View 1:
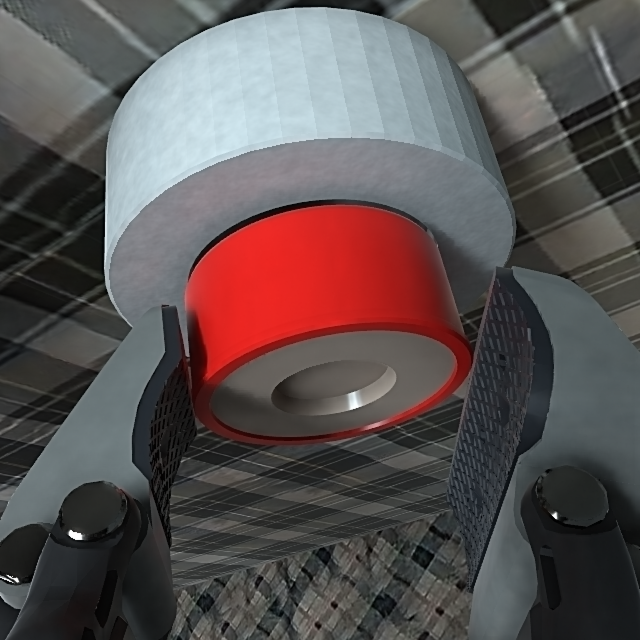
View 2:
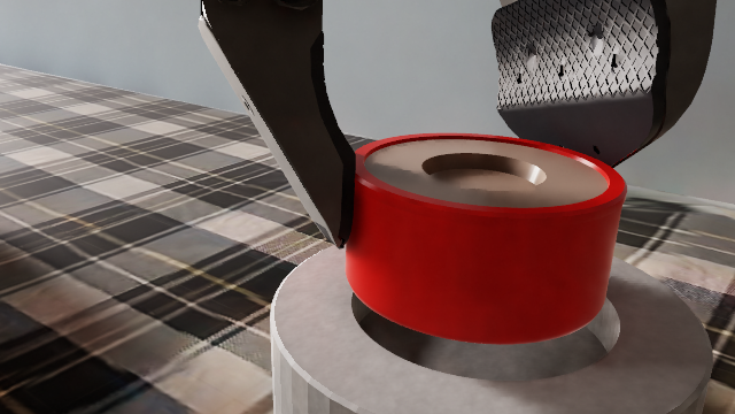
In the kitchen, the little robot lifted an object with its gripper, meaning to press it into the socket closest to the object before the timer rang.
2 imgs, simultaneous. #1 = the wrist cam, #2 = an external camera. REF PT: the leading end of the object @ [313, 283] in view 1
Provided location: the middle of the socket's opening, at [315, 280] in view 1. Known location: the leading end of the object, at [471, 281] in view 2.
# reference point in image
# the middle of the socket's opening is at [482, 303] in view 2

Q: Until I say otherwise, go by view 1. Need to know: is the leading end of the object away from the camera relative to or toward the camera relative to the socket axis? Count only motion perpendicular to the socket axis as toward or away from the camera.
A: toward
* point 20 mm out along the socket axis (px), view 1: [328, 365]
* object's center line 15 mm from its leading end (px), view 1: [326, 348]
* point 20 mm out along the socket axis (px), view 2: [489, 210]
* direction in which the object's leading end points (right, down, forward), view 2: [-0.04, 0.94, 0.34]
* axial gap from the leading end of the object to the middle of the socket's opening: 3.2 mm
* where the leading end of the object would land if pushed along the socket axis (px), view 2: [470, 294]
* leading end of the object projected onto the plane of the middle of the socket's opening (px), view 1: [311, 270]
